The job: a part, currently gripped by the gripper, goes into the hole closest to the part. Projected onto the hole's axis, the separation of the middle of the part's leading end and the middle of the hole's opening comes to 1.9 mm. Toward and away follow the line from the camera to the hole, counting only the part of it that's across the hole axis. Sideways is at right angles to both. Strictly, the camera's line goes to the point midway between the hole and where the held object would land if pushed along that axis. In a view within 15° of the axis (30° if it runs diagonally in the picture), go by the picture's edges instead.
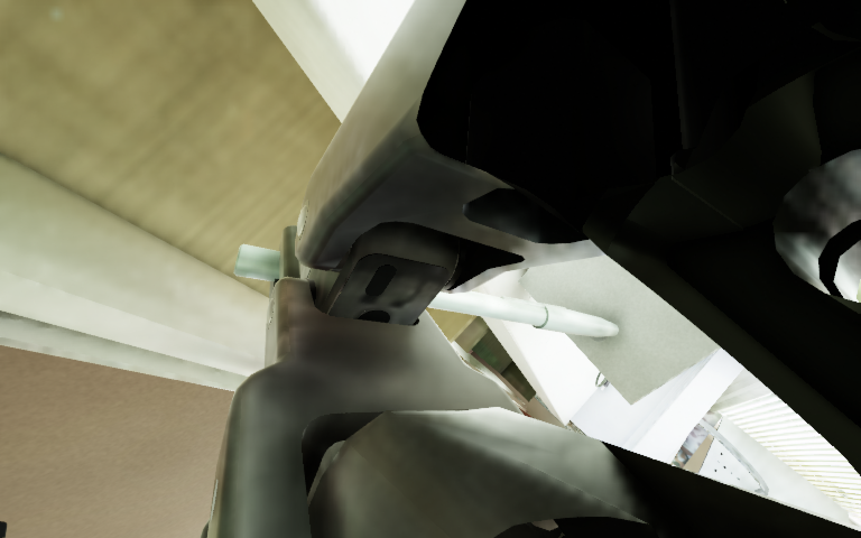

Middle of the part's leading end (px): (612, 329)
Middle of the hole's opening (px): (597, 331)
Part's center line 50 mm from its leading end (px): (539, 316)
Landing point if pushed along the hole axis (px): (613, 329)
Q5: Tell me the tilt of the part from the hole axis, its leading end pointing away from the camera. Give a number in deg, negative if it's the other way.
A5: -7.3
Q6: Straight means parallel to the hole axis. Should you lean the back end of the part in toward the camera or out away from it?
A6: toward
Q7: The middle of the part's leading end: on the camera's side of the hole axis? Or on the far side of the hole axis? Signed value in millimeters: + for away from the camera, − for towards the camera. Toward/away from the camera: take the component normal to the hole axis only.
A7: -7.1
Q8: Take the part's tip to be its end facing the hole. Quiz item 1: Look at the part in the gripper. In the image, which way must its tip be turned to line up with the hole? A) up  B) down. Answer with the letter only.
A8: A
